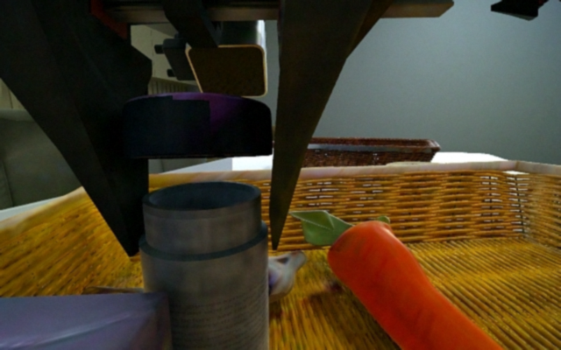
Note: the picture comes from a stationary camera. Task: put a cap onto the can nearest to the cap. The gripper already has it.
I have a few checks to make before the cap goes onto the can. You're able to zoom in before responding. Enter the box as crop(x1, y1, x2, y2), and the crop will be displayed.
crop(50, 20, 290, 260)
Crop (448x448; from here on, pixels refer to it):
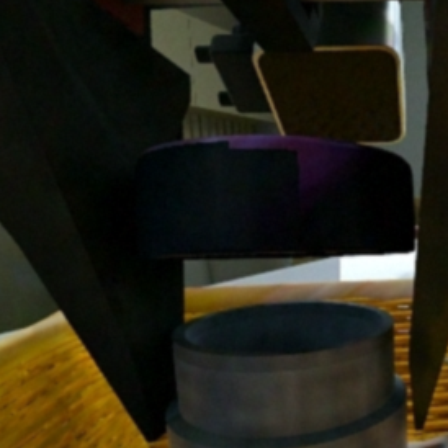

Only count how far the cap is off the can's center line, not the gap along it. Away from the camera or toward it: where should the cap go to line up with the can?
Toward it

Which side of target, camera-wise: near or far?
Far.

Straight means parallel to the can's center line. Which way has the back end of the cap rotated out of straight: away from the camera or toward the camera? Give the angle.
Away from the camera, 8.1°

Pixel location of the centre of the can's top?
x=288, y=322

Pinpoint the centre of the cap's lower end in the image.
x=286, y=256

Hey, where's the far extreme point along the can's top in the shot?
x=287, y=301

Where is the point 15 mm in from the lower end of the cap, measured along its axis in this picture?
x=283, y=176

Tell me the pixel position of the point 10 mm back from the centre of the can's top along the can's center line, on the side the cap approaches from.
x=285, y=270

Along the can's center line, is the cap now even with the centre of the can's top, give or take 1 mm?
No

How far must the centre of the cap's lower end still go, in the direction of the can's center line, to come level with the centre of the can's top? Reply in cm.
1.23 cm

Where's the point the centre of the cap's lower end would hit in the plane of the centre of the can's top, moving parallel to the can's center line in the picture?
x=290, y=318

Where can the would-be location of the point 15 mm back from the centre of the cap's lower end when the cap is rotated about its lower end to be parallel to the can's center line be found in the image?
x=282, y=175
